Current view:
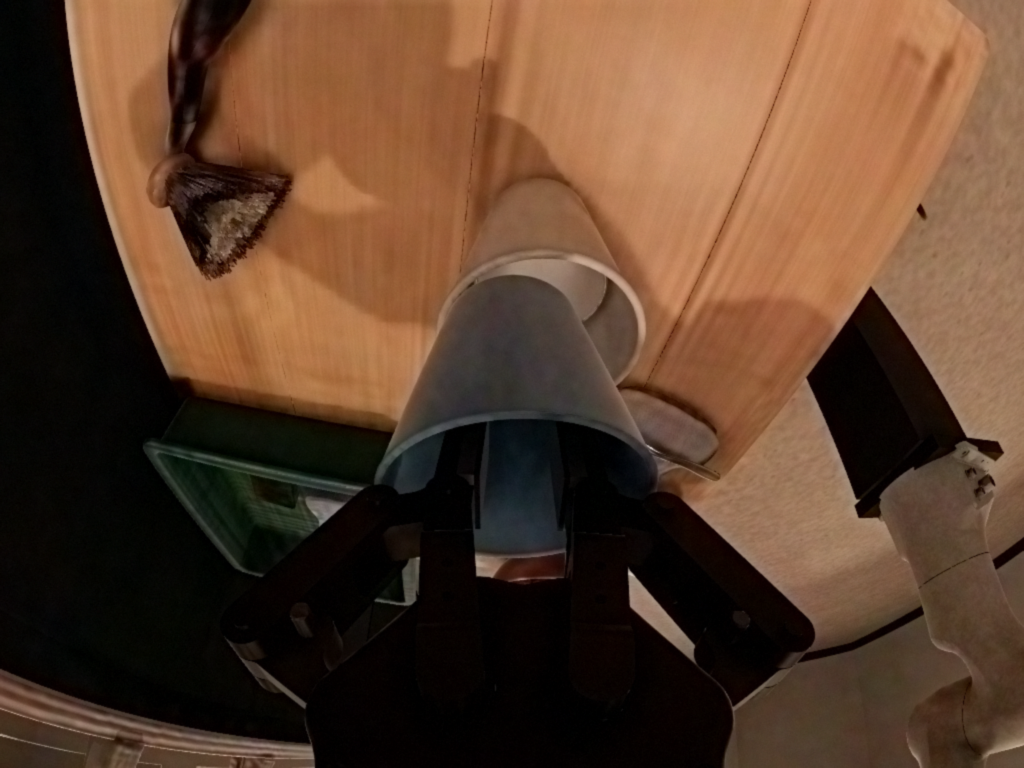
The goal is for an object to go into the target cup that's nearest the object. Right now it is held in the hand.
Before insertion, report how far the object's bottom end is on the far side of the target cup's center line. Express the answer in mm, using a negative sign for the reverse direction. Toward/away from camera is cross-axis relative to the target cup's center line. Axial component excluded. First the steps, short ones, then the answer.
Leading end at (511, 325), target cup at (540, 344)
Gap along the axis ≈ 6.5 mm
Pushed straight in, it lands at (512, 315)
Its miss has a component of 29.2 px closer to the camera
Scale that way ≈ 1.8 px/mm
Offset = 29.2 / 1.8 = 16.2 mm
Final answer: -16.2
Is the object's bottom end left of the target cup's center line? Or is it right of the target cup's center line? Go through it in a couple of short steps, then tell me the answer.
Leading end at (511, 325), target cup at (540, 344)
Gap along the axis ≈ 6.5 mm
Pushed straight in, it lands at (512, 315)
Its miss has a component of 29.2 px left
Scale that way ≈ 2.38 px/mm
Offset = 29.2 / 2.38 = 12.3 mm
Final answer: Left
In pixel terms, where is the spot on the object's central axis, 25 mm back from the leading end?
(512, 369)
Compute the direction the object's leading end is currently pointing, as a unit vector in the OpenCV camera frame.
[-0.02, -0.73, 0.68]
